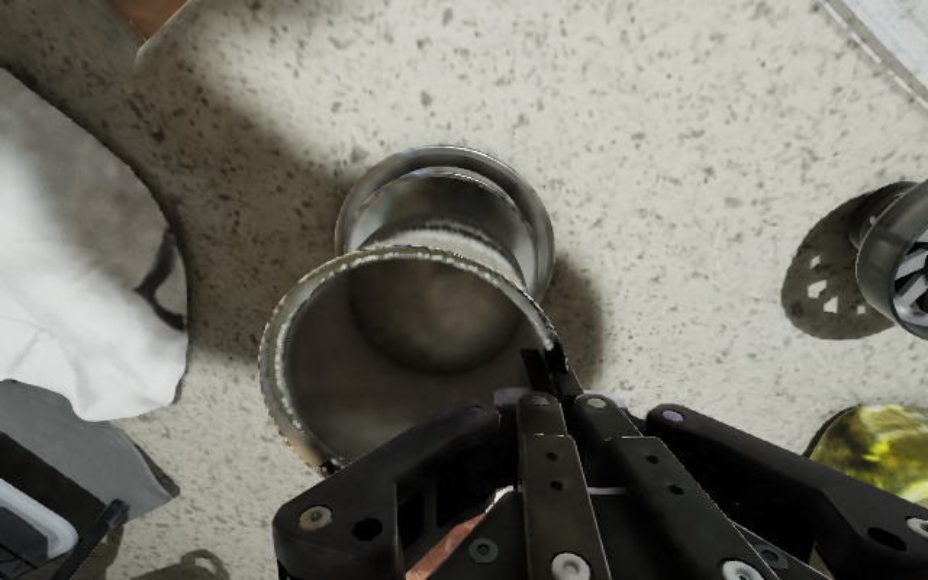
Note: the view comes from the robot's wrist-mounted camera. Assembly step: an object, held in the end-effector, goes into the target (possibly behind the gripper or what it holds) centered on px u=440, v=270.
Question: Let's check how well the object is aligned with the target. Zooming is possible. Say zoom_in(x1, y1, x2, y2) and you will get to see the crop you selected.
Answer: zoom_in(180, 60, 610, 490)
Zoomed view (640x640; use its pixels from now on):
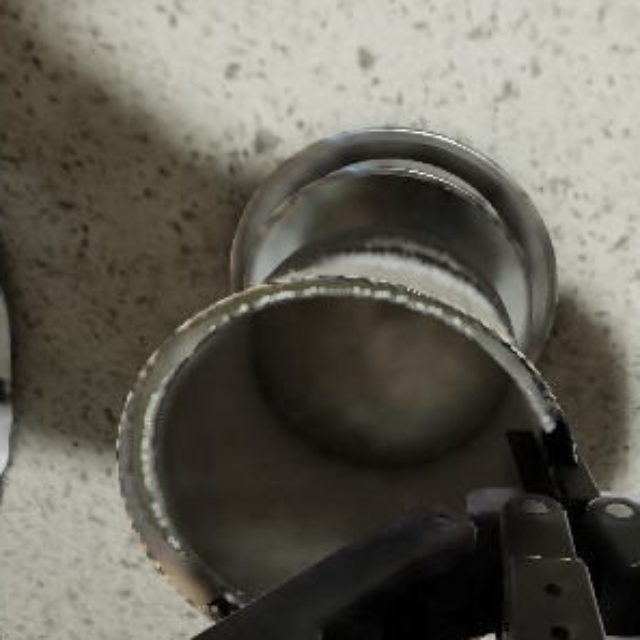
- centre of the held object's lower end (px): (381, 354)
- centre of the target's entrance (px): (387, 313)
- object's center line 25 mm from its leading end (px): (373, 387)
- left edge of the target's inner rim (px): (249, 283)
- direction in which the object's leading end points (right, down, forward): [0.04, -0.38, 0.92]
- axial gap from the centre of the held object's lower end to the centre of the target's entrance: 33.4 mm
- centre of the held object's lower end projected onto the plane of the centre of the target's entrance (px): (390, 312)
